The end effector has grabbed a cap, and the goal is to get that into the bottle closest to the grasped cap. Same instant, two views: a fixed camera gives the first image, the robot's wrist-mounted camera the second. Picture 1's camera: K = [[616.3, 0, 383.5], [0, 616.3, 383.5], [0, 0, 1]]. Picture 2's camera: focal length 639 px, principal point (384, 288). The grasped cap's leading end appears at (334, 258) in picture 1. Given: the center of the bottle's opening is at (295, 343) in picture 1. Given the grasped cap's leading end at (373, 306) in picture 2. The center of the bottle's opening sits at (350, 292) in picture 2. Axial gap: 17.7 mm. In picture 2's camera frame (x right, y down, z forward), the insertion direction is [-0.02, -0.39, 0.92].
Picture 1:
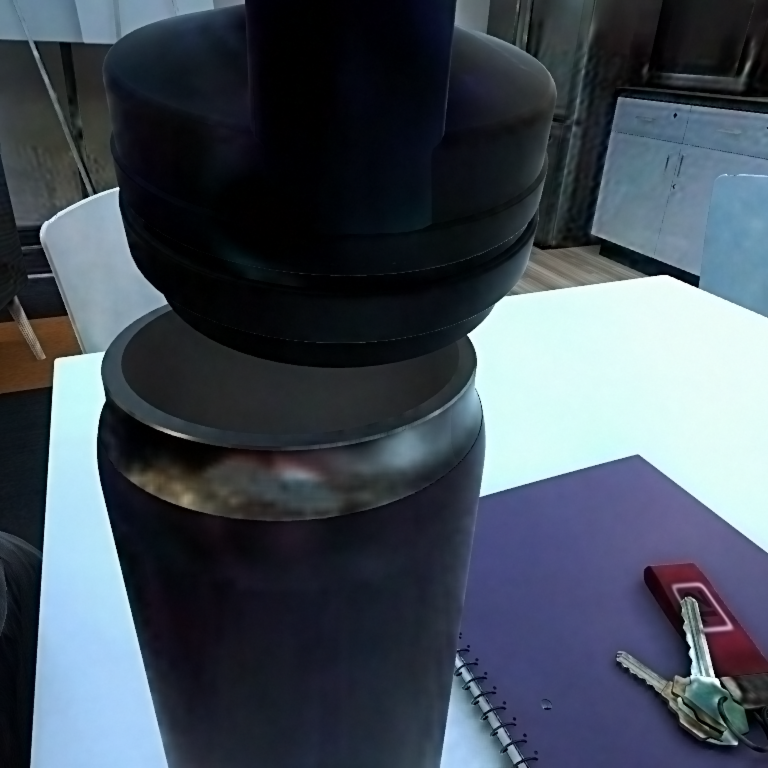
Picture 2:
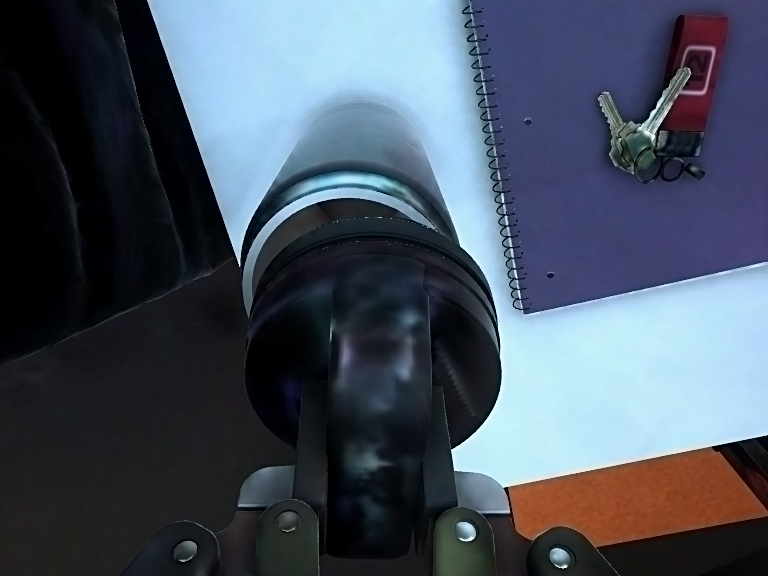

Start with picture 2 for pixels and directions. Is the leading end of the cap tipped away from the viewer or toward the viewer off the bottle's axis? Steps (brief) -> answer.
Leading end at (373, 306)
50 mm back along its center line: (372, 420)
If it were straight, that would be at (374, 386)
The difference has a component of 36.2 px away from the viewer
At about 3.23 px/mm, that's 36.2 / 3.23 = 11.2 mm
Its rear end leans asin(11.2 / 50) = 13° that way, so its leading end points toward the viewer
Final answer: toward

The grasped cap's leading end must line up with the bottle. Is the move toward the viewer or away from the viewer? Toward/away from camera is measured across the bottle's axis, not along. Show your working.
Picture 2: leading end at (373, 306), bottle at (350, 292)
Picture 1: leading end at (334, 258), bottle at (295, 343)
Let g be the gap along the axis, d the offset away from picture 2's camera, and s the offset to the right in picture 2
s ≈ 8.4 mm
In picture 2 it looks 3.7 mm out along the axis: 0.4 g + 0.92 d - 0.04 s = 3.7
In picture 1 it looks 17.3 mm out along the axis: 0.9 g - 0.43 d - 0.01 s = 17.3
Solving: g = 17.7 mm, d = -3.3 mm
Final answer: away
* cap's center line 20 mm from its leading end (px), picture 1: (335, 163)
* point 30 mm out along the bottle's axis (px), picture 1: (290, 201)
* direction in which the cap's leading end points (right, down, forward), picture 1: [-0.07, 0.74, 0.67]
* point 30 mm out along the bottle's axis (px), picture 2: (346, 330)
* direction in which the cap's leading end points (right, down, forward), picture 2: [-0.01, -0.59, 0.81]
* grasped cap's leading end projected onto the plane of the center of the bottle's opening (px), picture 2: (373, 285)
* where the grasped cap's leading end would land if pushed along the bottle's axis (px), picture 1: (334, 335)
